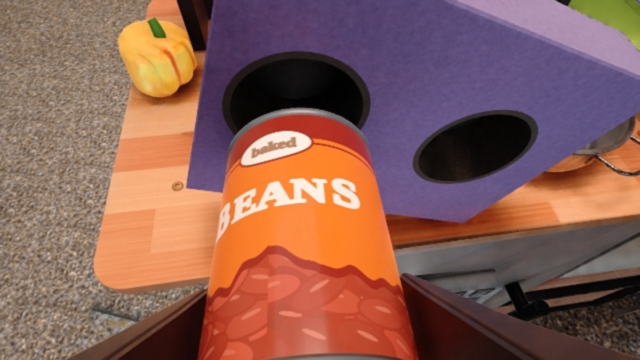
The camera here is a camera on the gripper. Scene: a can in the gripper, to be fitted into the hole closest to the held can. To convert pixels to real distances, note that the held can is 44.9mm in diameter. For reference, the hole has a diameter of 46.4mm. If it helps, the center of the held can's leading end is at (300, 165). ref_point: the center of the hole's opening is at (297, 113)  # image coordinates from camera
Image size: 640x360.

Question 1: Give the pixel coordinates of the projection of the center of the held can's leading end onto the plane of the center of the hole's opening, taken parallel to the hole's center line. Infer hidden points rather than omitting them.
(297, 113)

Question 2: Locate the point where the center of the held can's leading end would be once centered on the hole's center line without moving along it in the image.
(300, 165)

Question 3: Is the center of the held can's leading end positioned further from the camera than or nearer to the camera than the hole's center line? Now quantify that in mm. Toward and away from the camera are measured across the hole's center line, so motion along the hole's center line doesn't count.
nearer, 0.3 mm

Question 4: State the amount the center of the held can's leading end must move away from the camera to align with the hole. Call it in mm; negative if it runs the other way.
0.3

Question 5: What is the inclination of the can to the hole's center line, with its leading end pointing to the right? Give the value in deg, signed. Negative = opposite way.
0

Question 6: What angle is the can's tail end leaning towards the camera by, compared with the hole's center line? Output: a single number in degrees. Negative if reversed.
9

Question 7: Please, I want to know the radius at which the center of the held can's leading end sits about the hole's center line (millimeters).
0.3 mm
